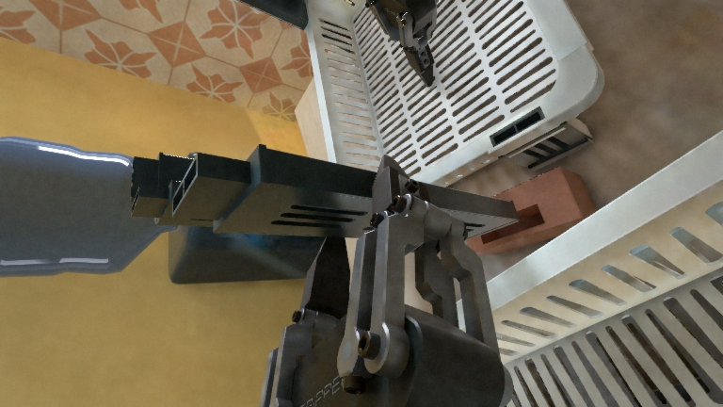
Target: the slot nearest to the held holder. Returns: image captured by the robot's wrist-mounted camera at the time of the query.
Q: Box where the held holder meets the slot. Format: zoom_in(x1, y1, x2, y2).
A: zoom_in(250, 70, 540, 360)
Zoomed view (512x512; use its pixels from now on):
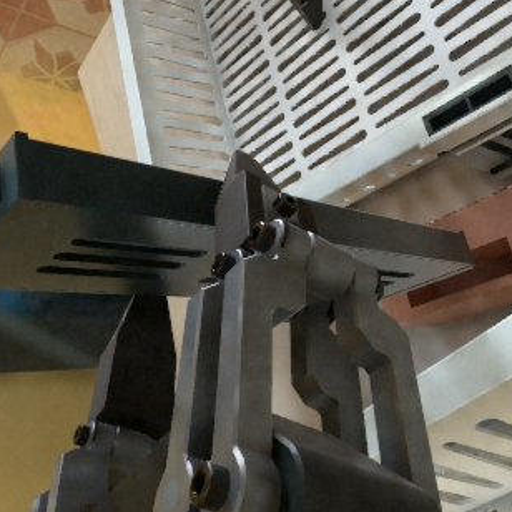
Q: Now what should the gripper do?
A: Shift the held holder 0.7 mm up in the image and 2.9 mm closer to the camera. Then push it straight in.
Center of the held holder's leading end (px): (432, 272)
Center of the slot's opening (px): (455, 274)
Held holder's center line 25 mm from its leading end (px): (403, 269)
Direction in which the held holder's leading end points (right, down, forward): [0.77, 0.10, 0.63]
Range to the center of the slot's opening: 30.3 cm
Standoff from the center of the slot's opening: 16.6 mm
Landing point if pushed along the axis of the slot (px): (449, 275)
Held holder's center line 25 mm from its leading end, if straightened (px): (403, 269)
